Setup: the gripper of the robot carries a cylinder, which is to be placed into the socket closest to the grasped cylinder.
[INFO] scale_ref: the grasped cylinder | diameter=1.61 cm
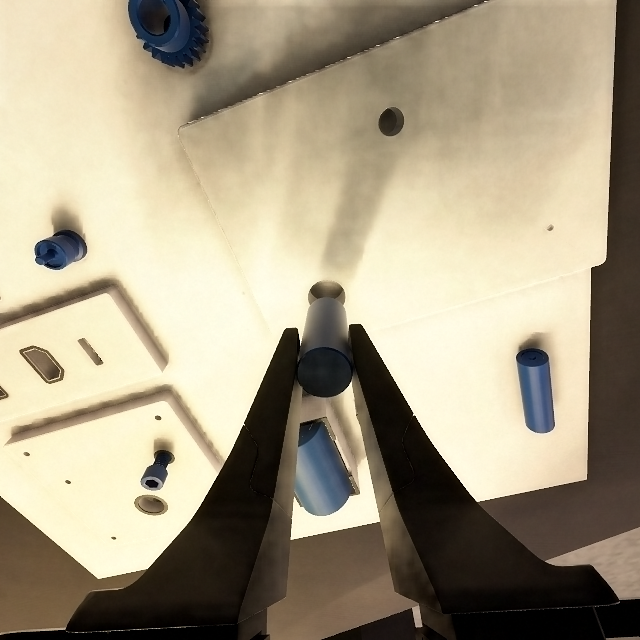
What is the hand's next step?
Tilt the cylinder's back end 9 deg to the far side, pivoting on its leading end. Then slide it straight in.
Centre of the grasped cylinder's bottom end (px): [326, 315]
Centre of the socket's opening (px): [326, 297]
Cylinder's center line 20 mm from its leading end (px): [325, 334]
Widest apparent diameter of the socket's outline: 37 px
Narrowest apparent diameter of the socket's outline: 34 px
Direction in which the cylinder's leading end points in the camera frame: [0.03, -0.34, 0.94]
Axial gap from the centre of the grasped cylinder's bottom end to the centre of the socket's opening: 17.6 mm
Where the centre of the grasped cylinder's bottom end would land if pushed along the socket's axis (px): [325, 297]
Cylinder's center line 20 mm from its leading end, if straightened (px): [327, 342]
